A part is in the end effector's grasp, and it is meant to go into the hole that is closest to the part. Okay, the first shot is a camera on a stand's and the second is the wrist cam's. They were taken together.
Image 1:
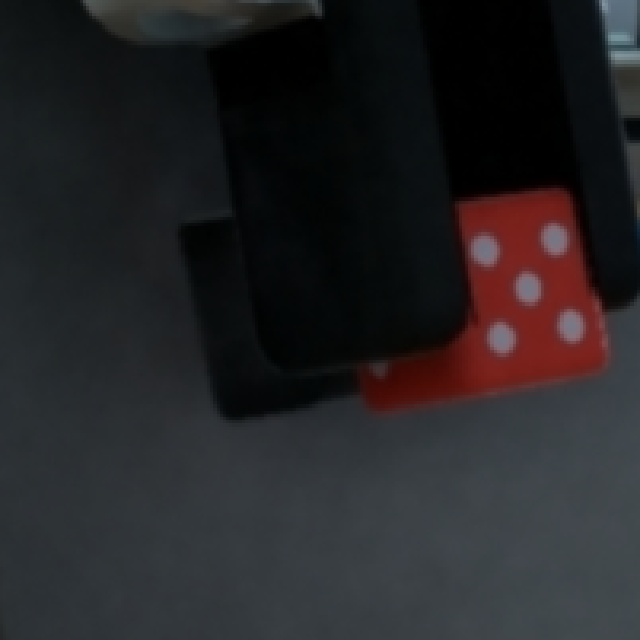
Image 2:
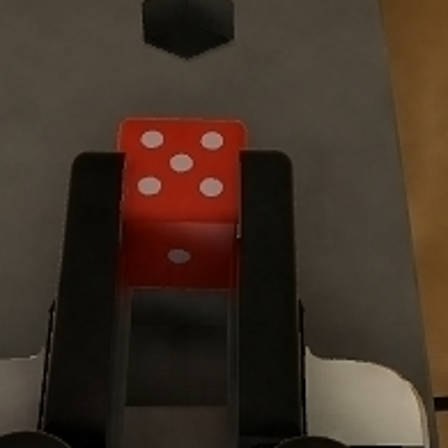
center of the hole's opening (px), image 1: (282, 305)
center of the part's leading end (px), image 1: (417, 312)
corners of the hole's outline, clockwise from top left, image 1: (175, 217), (344, 190), (386, 389), (218, 425)
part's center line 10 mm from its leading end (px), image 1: (489, 296)
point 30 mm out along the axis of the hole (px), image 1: (495, 252)
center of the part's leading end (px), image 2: (181, 242)
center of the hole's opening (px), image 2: (182, 345)
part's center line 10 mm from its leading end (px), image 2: (181, 191)
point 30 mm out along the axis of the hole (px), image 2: (176, 208)
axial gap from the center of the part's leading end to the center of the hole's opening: 18.8 mm
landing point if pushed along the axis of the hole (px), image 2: (184, 324)
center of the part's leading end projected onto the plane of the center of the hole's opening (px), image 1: (288, 342)

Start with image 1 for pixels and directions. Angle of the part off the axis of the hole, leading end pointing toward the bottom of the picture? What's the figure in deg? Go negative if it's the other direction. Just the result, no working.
-0.7

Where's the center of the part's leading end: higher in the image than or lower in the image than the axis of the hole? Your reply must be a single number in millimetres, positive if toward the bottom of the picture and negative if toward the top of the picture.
+3.2

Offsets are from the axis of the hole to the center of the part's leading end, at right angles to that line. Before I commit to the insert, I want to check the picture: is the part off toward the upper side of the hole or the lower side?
It's off toward the lower side in the picture.
